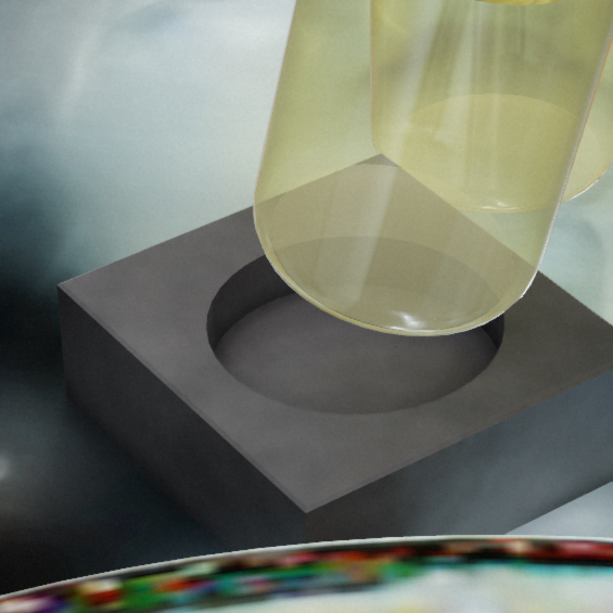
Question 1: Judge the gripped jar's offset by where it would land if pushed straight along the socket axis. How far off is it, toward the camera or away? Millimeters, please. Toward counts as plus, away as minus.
-9.7 mm
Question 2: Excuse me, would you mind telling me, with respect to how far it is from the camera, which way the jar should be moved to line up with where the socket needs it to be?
Nearer the camera
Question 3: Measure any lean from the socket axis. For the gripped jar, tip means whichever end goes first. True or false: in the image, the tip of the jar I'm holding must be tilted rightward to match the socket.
True
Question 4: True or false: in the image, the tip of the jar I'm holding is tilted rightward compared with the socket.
False
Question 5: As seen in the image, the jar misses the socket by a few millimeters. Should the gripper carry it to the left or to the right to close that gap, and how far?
To the left, 7.8 mm
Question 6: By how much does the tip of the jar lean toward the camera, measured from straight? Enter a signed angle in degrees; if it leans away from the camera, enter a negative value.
-6°
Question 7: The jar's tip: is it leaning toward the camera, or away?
away
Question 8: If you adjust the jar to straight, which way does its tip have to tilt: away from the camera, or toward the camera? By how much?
Toward the camera, 6 degrees
